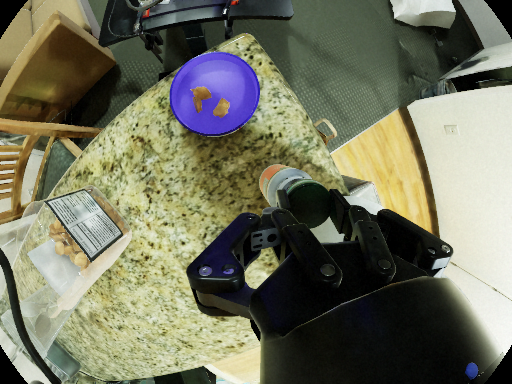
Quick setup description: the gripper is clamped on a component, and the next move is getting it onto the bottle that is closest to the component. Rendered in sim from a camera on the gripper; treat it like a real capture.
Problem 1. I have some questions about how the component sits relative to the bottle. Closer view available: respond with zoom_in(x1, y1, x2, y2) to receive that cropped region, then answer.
zoom_in(250, 160, 350, 260)
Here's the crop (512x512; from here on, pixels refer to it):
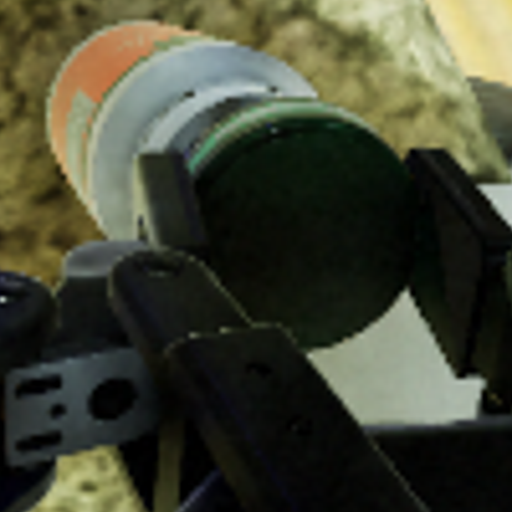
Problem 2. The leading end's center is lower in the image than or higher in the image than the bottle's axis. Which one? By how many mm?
0.7 mm higher
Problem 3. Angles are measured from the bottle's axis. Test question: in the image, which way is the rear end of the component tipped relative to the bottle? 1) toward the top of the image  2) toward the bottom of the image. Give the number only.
2
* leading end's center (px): [287, 212]
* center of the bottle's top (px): [253, 198]
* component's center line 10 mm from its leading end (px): [299, 235]
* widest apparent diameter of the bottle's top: 212 px
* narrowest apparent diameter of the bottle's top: 194 px
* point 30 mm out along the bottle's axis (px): [312, 242]
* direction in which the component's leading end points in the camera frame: [0.04, -0.31, 0.95]
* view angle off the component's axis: 24°
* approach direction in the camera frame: [-0.10, -0.19, 0.98]
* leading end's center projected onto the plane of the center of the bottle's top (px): [262, 194]
